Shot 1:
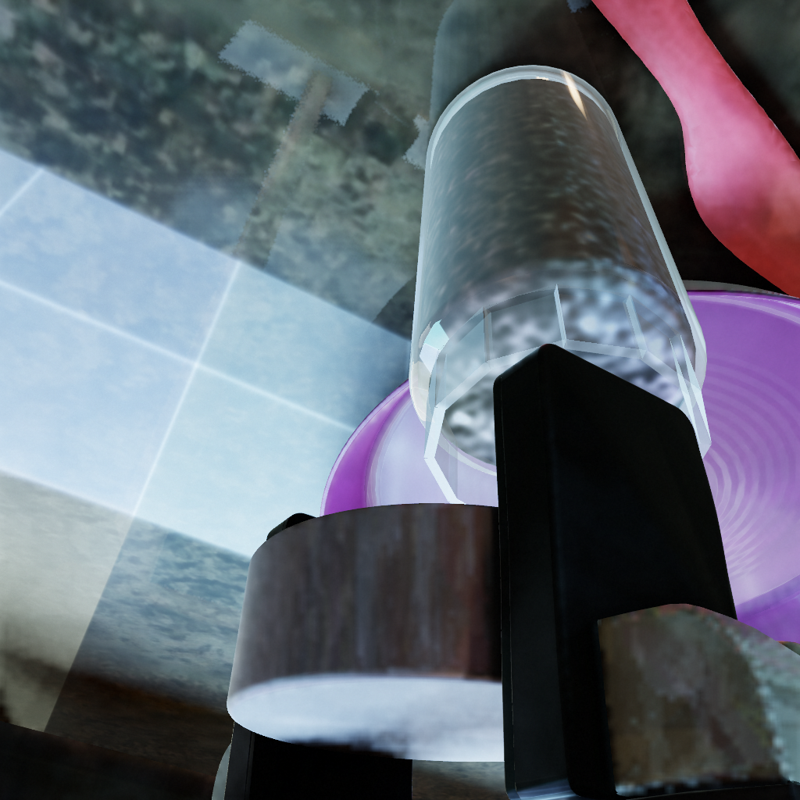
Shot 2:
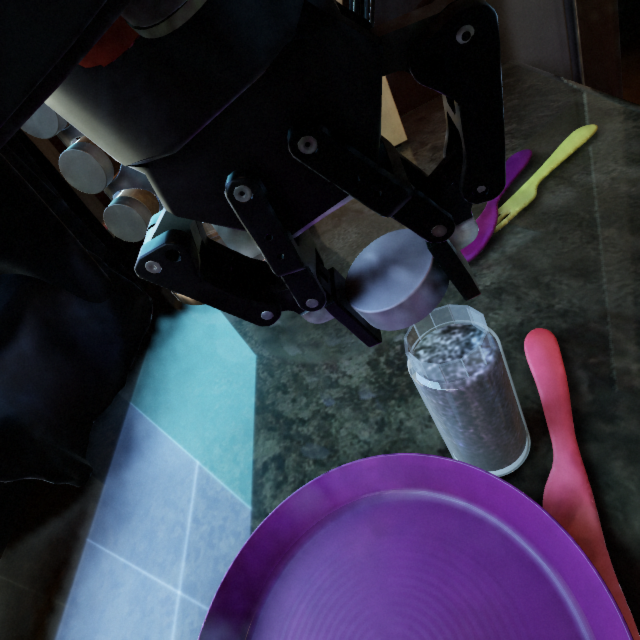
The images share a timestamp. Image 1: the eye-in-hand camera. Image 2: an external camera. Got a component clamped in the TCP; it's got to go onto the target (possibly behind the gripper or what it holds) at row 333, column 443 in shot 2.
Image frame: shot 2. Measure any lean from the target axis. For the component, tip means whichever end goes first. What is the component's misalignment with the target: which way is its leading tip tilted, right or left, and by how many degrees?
Right, 11.9 degrees
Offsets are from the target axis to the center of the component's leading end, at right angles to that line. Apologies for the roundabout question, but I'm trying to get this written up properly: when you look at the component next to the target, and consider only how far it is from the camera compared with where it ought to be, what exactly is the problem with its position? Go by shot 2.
It's too far from the camera
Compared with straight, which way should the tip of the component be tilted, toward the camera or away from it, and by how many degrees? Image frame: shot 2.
Toward the camera, 7.8°
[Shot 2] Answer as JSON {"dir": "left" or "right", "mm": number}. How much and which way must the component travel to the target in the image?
{"dir": "right", "mm": 8}
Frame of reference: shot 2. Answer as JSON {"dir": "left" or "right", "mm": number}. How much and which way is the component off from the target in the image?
{"dir": "left", "mm": 8}
